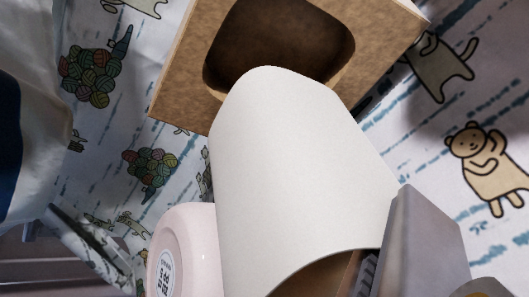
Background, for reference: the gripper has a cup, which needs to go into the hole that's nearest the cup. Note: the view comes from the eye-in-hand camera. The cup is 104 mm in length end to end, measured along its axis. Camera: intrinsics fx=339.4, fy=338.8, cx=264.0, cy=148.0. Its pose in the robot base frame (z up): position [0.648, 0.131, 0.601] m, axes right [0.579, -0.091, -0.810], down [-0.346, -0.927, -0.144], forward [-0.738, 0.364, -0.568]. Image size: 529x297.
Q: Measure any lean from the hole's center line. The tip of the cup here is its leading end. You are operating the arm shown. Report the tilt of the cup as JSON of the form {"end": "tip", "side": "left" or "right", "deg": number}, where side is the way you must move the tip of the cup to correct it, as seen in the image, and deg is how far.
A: {"end": "tip", "side": "right", "deg": 9}
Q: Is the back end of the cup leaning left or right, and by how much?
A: Right, 9°
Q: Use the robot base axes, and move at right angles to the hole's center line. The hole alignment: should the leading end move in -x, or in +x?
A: +x
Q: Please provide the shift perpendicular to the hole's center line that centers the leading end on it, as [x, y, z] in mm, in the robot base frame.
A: [25.7, 12.4, 14.4]
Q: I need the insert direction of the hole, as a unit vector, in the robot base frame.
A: [-0.31, 0.92, -0.25]
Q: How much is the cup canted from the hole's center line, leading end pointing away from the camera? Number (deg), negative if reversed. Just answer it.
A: +2
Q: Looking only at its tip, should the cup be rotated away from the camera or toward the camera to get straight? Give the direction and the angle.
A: Toward the camera, 2°
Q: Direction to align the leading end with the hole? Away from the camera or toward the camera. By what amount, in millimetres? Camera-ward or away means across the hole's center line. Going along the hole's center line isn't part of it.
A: Toward, 31.4 mm
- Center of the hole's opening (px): (277, 65)
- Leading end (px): (273, 123)
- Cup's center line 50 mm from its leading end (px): (298, 189)
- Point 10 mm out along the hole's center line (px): (279, 76)
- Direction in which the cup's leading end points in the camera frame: [-0.21, -0.66, 0.72]
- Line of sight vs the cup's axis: 40°
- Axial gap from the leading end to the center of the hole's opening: 7.9 mm
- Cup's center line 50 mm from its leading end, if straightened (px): (282, 195)
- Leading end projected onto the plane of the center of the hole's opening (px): (272, 114)
